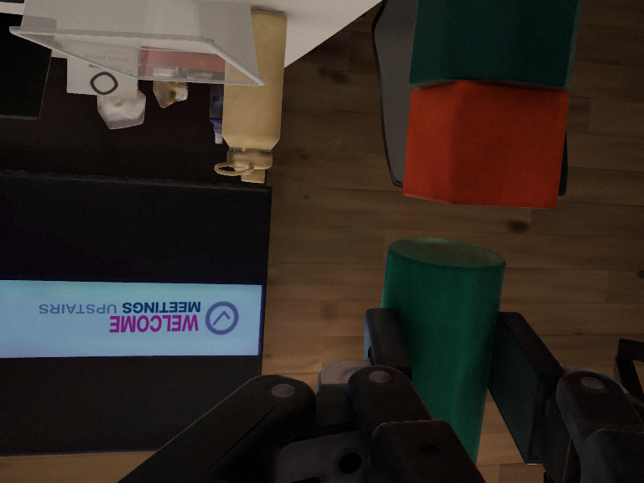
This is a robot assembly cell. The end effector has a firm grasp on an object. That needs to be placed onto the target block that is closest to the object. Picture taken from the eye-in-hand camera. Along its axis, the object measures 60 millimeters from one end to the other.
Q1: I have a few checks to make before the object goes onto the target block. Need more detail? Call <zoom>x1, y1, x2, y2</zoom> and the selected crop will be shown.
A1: <zoom>304, 143, 644, 483</zoom>
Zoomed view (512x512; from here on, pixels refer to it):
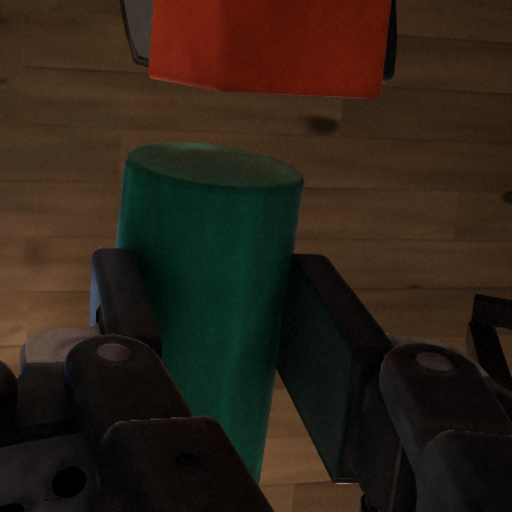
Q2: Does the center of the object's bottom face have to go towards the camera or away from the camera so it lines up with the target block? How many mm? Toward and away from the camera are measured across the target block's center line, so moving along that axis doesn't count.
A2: Can't tell exactly from this view: somewhere between 4.0 mm towards and 16.0 mm away. I'd look again from closer, or from another side.
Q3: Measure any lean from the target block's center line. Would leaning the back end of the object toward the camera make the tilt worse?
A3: No
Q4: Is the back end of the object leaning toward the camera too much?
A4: No
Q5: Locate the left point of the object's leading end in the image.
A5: (125, 151)
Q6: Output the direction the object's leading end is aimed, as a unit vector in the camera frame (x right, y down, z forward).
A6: [0.07, -0.97, -0.25]
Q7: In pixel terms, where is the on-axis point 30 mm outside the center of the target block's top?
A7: (240, 257)
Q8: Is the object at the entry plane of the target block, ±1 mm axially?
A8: no
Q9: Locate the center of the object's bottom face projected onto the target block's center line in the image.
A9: (249, 163)
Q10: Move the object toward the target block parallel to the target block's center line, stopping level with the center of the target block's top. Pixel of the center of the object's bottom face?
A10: (220, 87)
